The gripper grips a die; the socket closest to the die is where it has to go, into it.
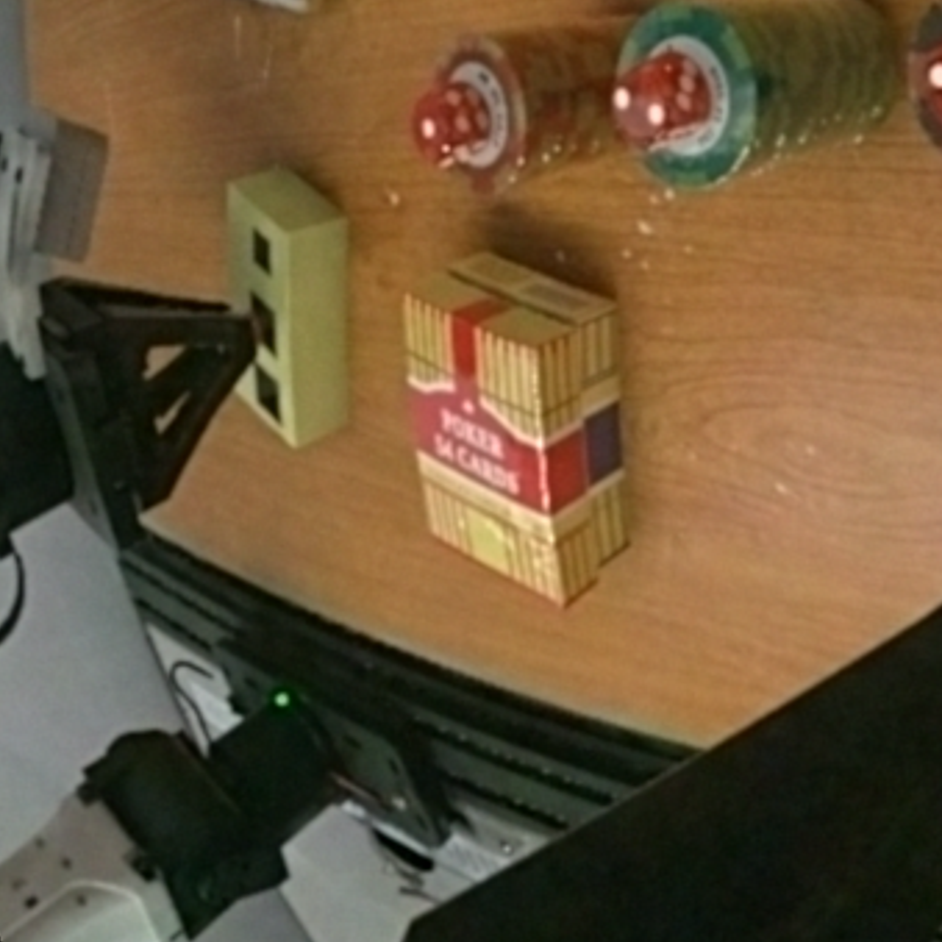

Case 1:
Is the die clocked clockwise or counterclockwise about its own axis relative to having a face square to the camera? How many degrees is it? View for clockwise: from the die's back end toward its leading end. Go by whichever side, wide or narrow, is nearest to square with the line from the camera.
Unclear from this view: probably between 37 degrees clockwise and 6 degrees clockwise. A closer look or another angle would help.
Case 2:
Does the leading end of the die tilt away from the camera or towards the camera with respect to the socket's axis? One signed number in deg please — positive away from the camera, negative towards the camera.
-1
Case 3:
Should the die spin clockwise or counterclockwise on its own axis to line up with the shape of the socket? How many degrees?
Hard to tell from this view: probably between 41 degrees clockwise and 9 degrees clockwise. I'd look again from closer, or from another side.
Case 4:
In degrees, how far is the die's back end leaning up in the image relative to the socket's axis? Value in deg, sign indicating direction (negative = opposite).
-2
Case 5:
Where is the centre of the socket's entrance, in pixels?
(263, 324)
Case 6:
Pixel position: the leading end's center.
(252, 327)
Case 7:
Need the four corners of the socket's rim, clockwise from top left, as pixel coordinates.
(251, 292), (274, 313), (276, 356), (253, 334)
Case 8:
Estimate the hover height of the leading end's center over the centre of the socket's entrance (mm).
5.7
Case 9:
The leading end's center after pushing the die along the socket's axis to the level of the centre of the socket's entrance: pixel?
(263, 323)
